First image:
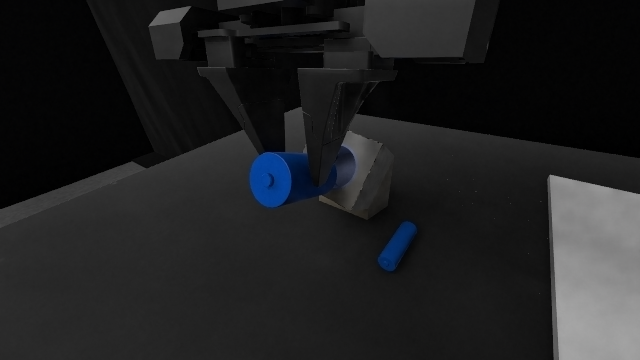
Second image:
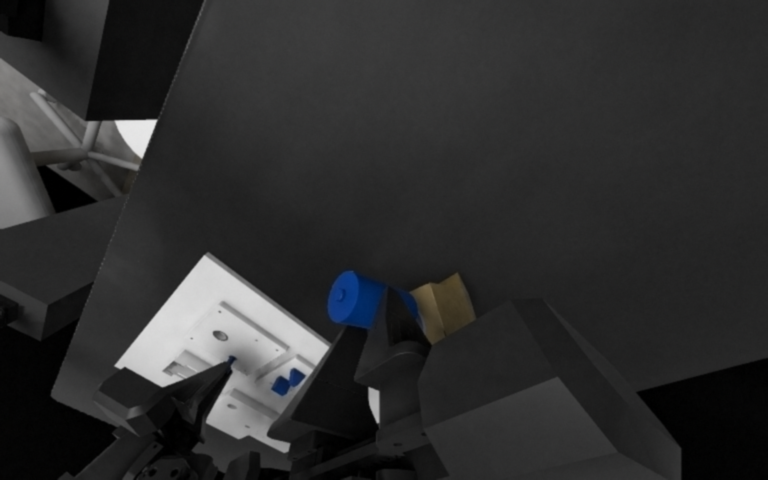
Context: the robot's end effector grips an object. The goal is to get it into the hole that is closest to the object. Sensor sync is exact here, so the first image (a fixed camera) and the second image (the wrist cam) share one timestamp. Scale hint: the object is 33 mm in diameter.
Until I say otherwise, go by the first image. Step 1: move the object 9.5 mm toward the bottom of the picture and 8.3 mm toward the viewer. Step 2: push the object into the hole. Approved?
No. That move goes the wrong way. Tilt the object's tail end 9.4° toward the top of the picture and 2.8° toward the viewer, pivoting on its leading end. Shift the object 9.5 mm toward the top of the picture and 8.3 mm toward the viewer. Then guide it straight in.
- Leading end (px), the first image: (318, 174)
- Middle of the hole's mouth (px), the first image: (334, 166)
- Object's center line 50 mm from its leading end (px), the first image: (278, 179)
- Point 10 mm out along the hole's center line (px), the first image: (330, 164)
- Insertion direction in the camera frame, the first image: [0.42, 0.07, 0.90]
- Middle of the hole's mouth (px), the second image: (405, 328)
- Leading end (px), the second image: (401, 312)
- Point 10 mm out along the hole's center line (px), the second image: (397, 328)
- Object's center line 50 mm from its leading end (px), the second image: (352, 298)
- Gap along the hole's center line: 8.2 mm
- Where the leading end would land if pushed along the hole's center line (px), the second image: (408, 312)
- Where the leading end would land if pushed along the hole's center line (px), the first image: (322, 175)
